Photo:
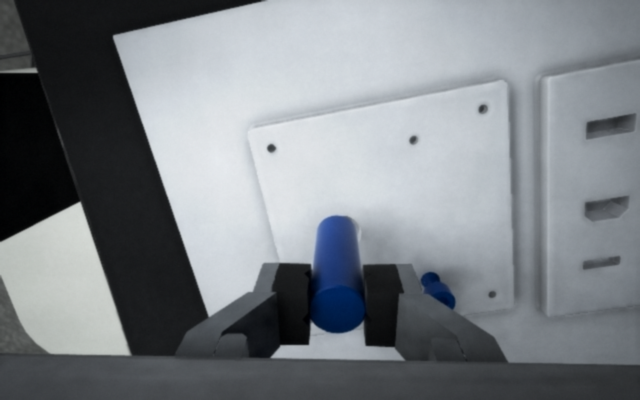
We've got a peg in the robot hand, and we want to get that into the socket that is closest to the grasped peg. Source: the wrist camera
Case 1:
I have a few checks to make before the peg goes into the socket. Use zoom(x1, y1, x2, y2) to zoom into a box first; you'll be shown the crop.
zoom(240, 140, 430, 330)
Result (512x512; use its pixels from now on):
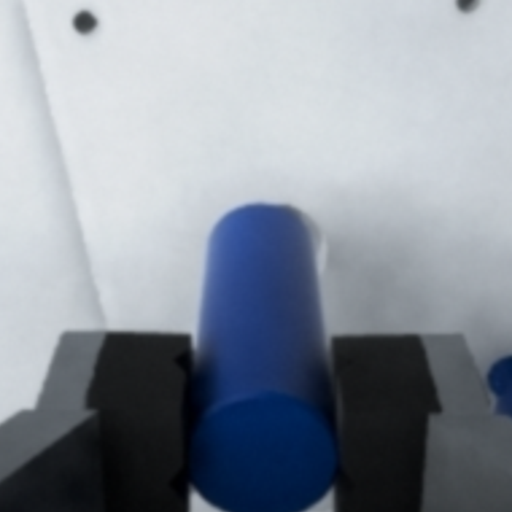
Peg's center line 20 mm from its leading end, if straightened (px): [261, 315]

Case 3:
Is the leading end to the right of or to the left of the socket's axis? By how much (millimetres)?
2.5 mm left
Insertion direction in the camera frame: [0.04, -0.33, 0.94]

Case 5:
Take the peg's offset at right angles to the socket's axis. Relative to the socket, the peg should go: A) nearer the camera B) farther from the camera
B

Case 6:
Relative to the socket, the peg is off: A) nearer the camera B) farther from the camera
A
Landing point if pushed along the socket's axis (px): [259, 195]
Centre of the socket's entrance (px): [276, 251]
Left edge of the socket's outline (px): [226, 252]

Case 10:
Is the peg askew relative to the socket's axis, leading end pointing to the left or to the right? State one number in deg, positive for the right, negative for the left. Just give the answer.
0
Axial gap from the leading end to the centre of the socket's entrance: 23.6 mm

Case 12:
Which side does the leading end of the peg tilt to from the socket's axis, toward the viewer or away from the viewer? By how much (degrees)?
1° toward
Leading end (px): [260, 251]
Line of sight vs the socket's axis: 24°
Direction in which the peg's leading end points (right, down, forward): [0.04, -0.35, 0.94]
